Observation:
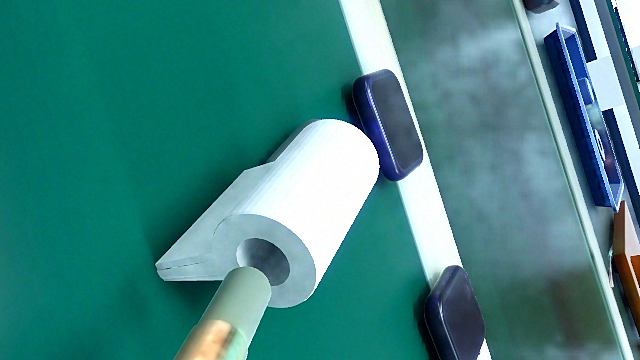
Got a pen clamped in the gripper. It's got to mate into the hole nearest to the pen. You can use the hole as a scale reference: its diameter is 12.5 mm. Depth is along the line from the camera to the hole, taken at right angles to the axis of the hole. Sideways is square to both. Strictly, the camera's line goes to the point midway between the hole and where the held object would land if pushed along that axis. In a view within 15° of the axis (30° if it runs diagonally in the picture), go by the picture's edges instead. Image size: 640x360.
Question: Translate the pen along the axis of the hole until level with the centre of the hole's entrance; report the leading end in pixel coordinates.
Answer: (271, 253)
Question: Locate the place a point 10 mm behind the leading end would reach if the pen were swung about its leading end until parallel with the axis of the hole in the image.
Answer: (225, 317)
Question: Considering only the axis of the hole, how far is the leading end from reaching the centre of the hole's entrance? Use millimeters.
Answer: 10.4 mm
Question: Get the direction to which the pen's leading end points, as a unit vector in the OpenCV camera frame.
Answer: [0.19, -0.42, 0.89]
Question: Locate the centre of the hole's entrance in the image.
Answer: (262, 262)
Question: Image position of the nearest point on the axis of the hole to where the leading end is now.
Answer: (241, 293)
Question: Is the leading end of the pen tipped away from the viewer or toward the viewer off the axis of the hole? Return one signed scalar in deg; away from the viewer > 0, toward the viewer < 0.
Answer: 9
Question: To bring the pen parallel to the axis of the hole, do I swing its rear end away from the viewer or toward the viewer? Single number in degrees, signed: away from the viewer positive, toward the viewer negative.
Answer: 9
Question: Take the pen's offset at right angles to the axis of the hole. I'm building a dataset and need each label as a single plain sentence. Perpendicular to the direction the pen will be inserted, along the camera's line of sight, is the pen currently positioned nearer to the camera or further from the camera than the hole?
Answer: It is positioned nearer to the camera.
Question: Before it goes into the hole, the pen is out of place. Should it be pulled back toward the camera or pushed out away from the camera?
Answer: Pushed out
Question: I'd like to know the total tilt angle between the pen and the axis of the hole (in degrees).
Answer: 10
